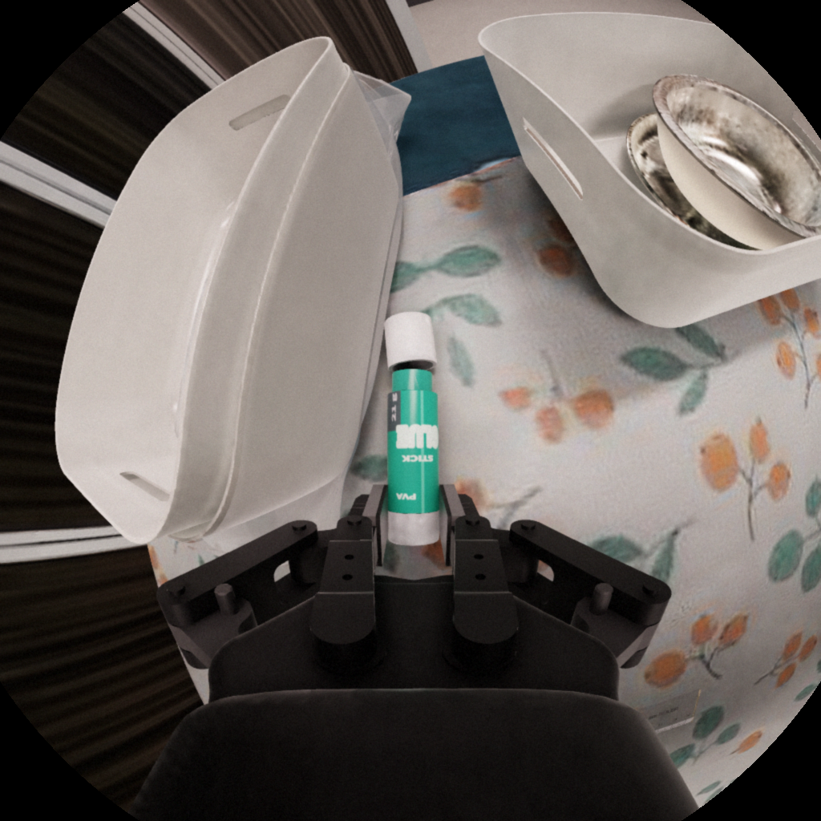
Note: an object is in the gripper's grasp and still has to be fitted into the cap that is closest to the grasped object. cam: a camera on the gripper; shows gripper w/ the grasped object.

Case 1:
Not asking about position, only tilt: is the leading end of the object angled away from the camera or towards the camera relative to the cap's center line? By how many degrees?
away, 1 deg
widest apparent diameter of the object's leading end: 40 px
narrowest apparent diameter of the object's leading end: 10 px
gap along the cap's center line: 4.0 mm
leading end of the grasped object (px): (412, 374)

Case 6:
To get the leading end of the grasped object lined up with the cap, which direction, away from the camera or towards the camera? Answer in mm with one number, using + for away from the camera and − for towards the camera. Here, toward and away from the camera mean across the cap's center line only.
1.9
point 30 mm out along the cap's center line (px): (419, 427)
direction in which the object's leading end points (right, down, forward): [-0.01, -0.99, 0.15]
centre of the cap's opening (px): (412, 366)
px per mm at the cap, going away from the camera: 0.5
